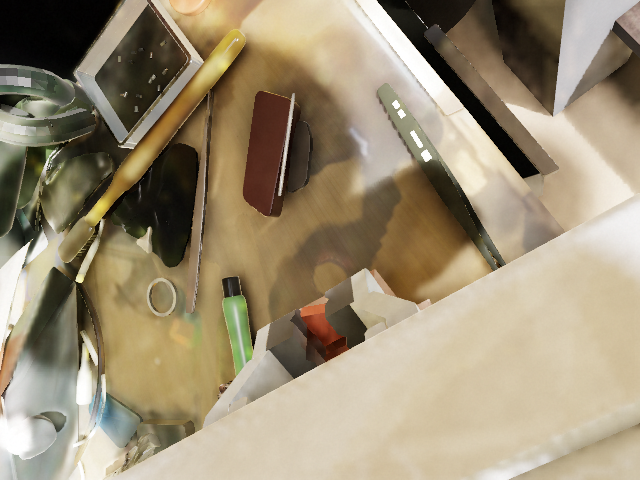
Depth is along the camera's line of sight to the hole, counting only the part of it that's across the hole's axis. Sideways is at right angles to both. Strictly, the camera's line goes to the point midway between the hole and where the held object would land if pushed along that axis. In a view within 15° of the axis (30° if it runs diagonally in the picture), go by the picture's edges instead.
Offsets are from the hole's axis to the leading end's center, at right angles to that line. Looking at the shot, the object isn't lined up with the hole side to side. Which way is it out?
Right

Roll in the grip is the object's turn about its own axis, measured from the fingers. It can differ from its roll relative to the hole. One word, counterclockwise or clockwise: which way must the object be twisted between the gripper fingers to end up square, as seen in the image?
counterclockwise

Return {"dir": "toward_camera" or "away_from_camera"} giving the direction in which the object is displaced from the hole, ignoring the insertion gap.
{"dir": "toward_camera"}

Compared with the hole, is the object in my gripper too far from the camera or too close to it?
It's too close to the camera.
